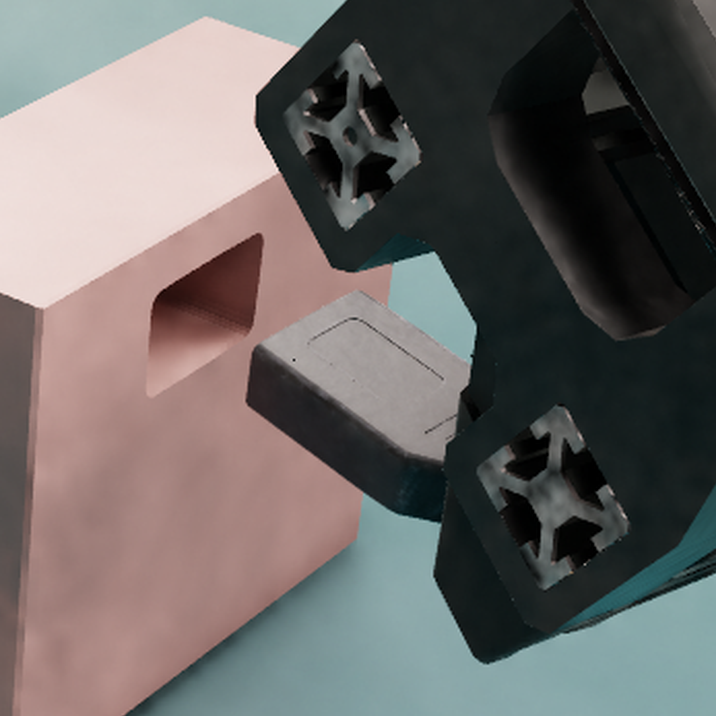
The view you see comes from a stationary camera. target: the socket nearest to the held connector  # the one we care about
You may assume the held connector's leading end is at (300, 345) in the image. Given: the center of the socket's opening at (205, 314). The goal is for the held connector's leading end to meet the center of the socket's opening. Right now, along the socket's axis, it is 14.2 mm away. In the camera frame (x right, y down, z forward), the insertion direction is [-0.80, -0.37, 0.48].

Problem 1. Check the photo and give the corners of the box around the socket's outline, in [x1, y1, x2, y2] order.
[143, 227, 265, 403]

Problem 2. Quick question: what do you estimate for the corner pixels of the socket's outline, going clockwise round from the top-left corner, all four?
(152, 294), (265, 227), (254, 333), (143, 403)

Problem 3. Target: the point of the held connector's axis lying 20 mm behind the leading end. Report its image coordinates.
(432, 439)

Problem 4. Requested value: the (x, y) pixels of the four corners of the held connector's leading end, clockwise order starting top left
(249, 343), (361, 282), (350, 347), (240, 408)

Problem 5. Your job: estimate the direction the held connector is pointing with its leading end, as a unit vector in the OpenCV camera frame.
[-0.66, -0.55, 0.51]

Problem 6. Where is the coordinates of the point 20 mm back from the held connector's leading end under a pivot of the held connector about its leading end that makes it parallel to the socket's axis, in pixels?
(456, 407)

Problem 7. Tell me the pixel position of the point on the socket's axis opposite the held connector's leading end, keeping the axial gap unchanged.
(309, 355)

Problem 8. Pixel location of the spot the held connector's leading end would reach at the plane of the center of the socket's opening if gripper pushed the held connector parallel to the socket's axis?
(195, 303)

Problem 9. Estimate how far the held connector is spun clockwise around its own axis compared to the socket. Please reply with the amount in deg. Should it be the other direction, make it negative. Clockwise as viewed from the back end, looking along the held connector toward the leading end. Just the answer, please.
-7

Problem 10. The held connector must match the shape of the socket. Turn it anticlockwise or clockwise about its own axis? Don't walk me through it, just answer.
Clockwise

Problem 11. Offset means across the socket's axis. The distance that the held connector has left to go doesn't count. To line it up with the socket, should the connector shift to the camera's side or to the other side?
the other side

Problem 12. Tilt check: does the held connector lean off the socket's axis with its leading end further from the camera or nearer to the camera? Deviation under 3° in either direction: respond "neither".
Further

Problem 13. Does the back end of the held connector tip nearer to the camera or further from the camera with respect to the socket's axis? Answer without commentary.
Nearer

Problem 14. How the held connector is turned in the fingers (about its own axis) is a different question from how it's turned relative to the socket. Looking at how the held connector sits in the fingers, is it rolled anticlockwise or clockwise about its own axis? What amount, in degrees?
Anticlockwise, 11°

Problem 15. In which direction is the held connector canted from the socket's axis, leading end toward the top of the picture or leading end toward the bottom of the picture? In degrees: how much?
Up, 12°
